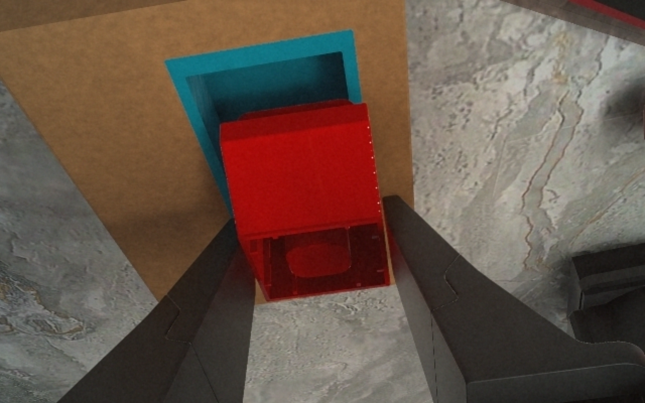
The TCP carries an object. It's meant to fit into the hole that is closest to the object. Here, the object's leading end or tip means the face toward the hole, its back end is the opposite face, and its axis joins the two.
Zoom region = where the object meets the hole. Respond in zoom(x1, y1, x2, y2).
zoom(150, 0, 530, 380)
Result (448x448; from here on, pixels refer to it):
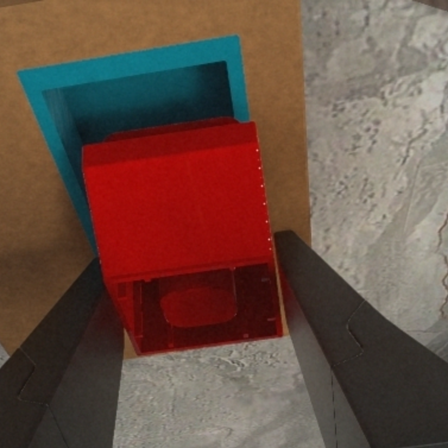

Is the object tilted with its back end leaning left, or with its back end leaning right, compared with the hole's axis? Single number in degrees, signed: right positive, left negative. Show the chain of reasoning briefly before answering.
Leading end at (191, 213)
20 mm back along its center line: (198, 293)
If it were straight, that would be at (200, 293)
The difference has a component of 2.0 px left
At about 4.99 px/mm, that's 2.0 / 4.99 = 0.4 mm
Its back end leans asin(0.4 / 20) = 1° that way, so its leading end points right
So: -1

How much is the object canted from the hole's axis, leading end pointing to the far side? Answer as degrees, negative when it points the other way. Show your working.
If it were straight, the object would be seen about 54° from end-on
It's seen about 54° from end-on
Its back end leans 54 - 54 = 0°
So: 0

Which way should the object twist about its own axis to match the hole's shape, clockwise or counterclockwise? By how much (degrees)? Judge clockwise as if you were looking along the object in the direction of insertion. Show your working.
Across its leading end, its midline runs from (129, 221) to (253, 204)
Matched to the hole, that would run from (129, 221) to (253, 204)
So it's rolled about 0°
So: 0°

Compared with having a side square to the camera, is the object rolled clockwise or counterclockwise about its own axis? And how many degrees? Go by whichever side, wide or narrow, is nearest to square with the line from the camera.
counterclockwise, 5°

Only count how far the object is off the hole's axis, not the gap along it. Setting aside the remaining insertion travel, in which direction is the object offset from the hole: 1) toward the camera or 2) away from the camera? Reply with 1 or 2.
2
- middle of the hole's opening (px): (163, 186)
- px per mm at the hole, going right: 4.9
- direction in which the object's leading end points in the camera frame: [-0.08, -0.83, 0.56]
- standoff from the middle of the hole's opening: 1.2 mm
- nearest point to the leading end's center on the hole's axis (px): (164, 191)
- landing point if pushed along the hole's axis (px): (190, 208)
